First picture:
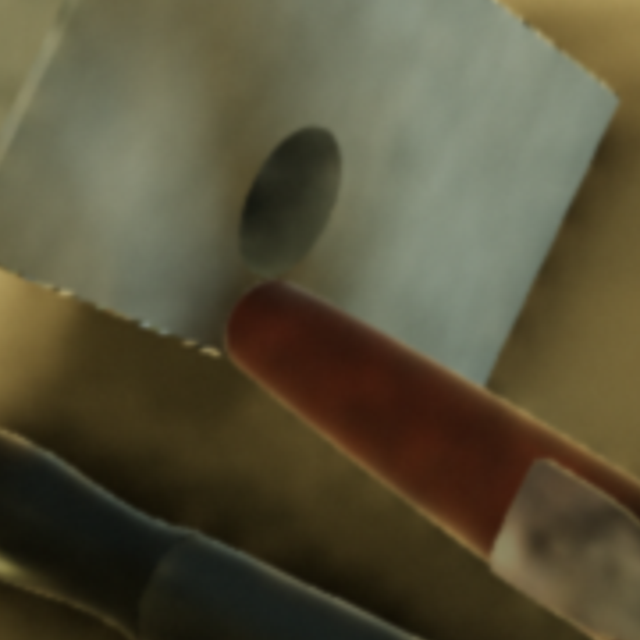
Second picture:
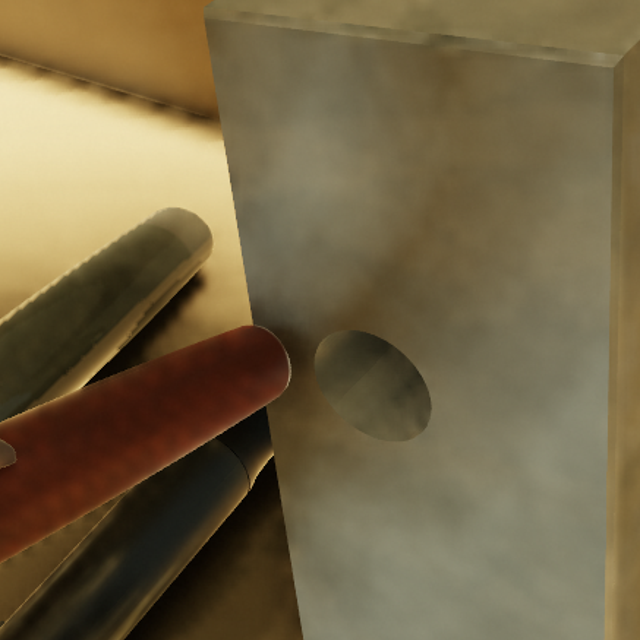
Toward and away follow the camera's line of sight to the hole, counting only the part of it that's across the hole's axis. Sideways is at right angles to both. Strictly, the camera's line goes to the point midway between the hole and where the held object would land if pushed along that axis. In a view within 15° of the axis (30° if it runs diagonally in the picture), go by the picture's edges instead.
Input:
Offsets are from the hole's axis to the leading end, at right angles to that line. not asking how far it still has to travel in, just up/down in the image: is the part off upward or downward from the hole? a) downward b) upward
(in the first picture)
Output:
a
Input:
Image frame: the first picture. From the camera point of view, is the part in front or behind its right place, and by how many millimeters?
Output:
In front, 2.9 mm
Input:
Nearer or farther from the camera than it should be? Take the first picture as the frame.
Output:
nearer
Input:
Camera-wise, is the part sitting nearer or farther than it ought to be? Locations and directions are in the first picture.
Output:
nearer
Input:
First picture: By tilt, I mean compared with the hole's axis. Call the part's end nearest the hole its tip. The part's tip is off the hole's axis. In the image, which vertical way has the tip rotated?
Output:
Up
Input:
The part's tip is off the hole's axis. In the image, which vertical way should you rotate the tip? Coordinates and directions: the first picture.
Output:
Down
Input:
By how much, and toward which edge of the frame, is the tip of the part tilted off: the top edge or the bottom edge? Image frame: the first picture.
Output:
5° toward the top edge
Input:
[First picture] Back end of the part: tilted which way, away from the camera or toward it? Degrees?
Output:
Toward the camera, 13°
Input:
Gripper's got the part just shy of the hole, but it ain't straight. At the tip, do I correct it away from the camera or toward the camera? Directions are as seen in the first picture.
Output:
Toward
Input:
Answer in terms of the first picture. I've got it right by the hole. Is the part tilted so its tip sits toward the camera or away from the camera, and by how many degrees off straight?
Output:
Tip away from the camera, 13°
